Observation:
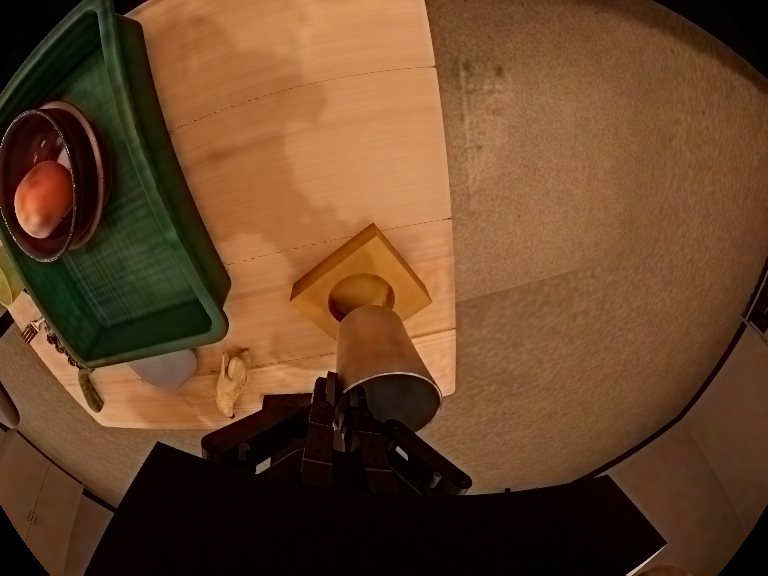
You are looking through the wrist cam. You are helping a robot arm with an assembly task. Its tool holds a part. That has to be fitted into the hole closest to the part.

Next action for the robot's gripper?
Tilt the part's tail end 6.2 degrees further from the camera, pivoting on its leading end. Move the part 4 mm to the left and 8 mm nearer to the camera. Then push it straight in.
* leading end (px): (370, 332)
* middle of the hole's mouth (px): (361, 302)
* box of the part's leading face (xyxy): [337, 304, 402, 357]
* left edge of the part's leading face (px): (337, 337)
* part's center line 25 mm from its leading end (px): (373, 349)
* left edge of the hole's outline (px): (328, 306)
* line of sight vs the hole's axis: 36.1 degrees
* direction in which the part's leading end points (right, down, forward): [-0.16, -0.45, 0.88]
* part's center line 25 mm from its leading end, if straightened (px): (373, 352)
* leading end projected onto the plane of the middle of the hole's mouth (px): (366, 308)
